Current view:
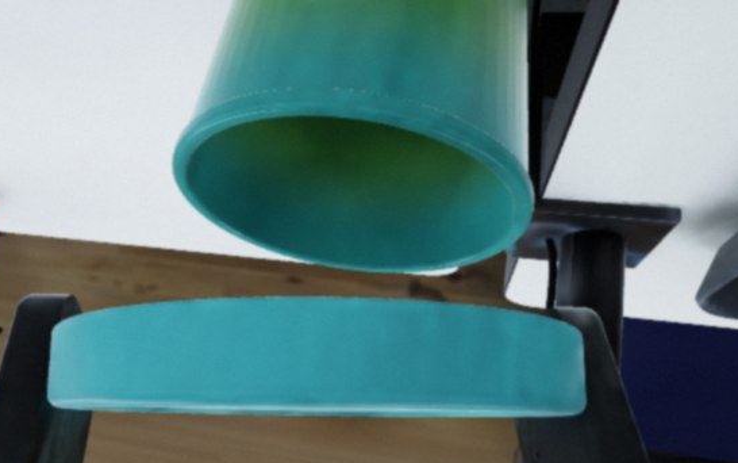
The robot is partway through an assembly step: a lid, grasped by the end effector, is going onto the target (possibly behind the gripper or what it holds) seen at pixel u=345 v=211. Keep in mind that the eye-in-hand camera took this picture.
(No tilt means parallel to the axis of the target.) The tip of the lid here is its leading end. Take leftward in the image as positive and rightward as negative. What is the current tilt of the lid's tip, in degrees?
9°
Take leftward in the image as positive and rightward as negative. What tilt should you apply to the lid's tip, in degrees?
-9°
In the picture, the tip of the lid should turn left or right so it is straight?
right
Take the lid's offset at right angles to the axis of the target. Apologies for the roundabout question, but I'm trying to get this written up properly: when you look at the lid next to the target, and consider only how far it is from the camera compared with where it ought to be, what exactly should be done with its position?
Move it farther from the camera
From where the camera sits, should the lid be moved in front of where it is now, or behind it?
behind
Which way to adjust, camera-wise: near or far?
Far.
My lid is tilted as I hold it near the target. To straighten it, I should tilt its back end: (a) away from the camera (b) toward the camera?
b
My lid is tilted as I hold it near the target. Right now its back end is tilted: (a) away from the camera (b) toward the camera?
a
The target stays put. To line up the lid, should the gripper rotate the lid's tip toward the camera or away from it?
Rotate the tip 5° away from the camera.
